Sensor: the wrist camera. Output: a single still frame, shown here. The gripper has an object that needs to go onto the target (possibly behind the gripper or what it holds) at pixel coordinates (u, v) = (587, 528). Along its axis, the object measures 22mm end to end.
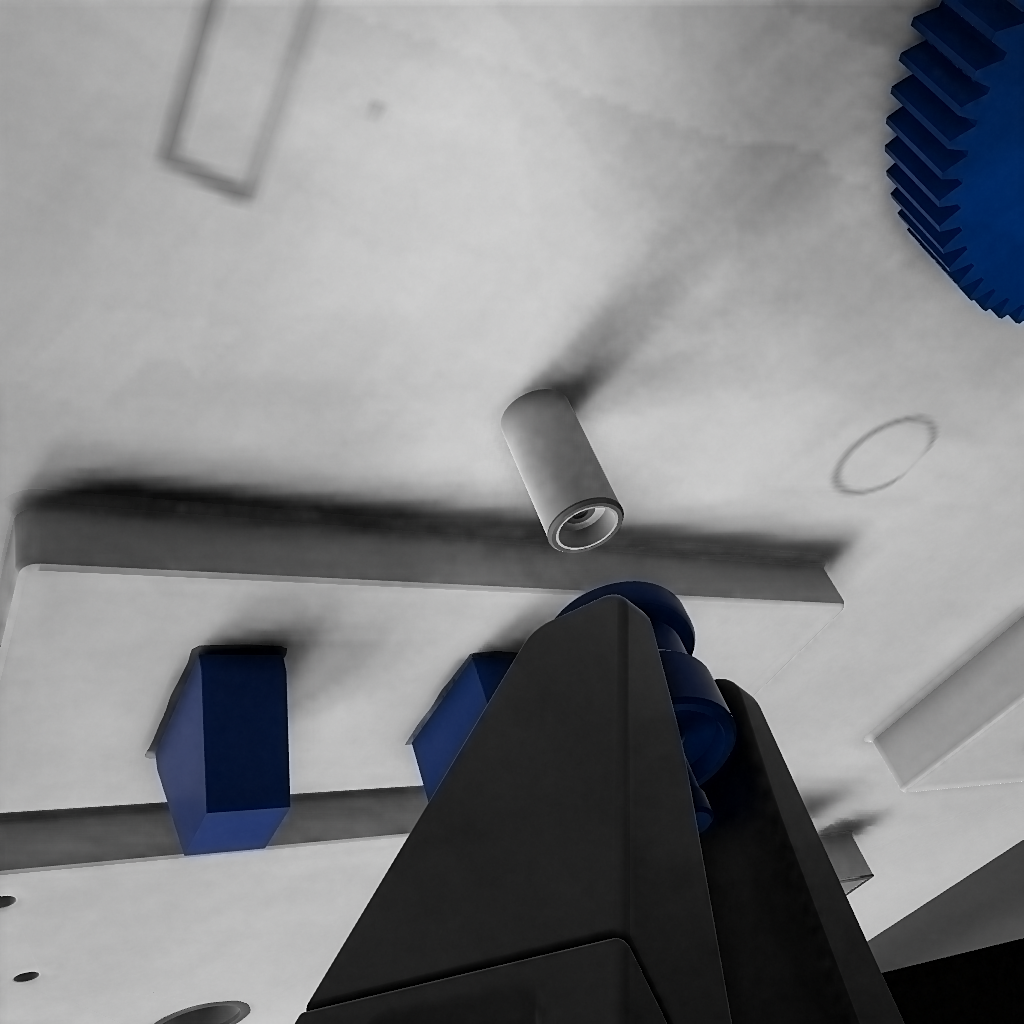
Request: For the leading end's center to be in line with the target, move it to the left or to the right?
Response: right
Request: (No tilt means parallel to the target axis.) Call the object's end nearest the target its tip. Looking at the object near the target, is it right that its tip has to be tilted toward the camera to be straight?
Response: Yes
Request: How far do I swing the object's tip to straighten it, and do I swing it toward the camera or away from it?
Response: 15°, toward the camera
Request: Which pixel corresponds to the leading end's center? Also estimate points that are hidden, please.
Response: [613, 635]
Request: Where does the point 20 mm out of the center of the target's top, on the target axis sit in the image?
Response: [662, 691]
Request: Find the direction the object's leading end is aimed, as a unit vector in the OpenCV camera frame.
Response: [-0.21, -0.59, 0.78]
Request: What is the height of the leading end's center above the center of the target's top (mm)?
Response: 13 mm
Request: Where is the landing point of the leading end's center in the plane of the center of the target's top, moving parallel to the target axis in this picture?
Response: [570, 537]
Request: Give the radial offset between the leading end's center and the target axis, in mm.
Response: 2 mm
